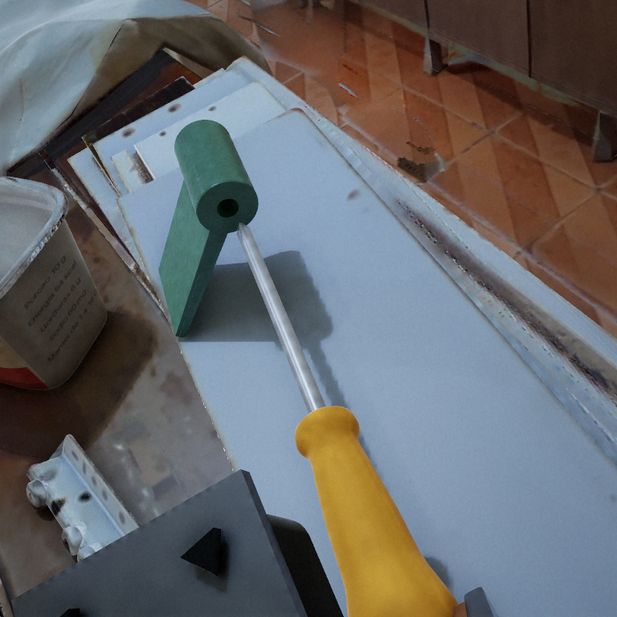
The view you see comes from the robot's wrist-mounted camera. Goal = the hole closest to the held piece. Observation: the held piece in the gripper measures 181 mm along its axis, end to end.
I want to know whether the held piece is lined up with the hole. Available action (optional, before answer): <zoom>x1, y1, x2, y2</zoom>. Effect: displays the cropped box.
<zoom>190, 180, 300, 290</zoom>
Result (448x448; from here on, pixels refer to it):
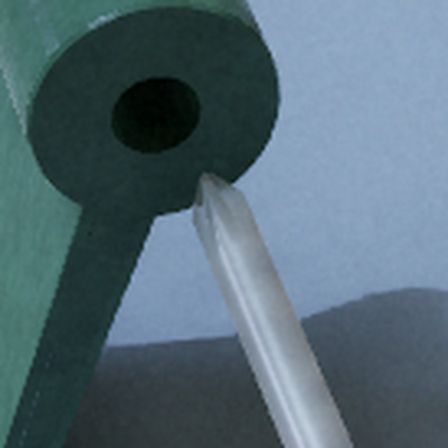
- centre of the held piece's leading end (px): x=204, y=174
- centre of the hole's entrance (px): x=156, y=115
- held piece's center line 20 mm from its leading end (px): x=264, y=320
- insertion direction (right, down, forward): [-0.31, -0.67, 0.67]
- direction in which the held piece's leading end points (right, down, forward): [-0.31, -0.66, 0.68]
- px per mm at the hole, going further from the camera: 9.6
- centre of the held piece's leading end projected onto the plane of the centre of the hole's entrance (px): x=194, y=149
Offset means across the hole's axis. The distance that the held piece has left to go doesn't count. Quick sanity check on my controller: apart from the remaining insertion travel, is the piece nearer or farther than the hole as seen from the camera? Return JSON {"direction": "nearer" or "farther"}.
{"direction": "farther"}
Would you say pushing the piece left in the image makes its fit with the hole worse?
No
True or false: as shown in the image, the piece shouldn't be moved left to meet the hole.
False
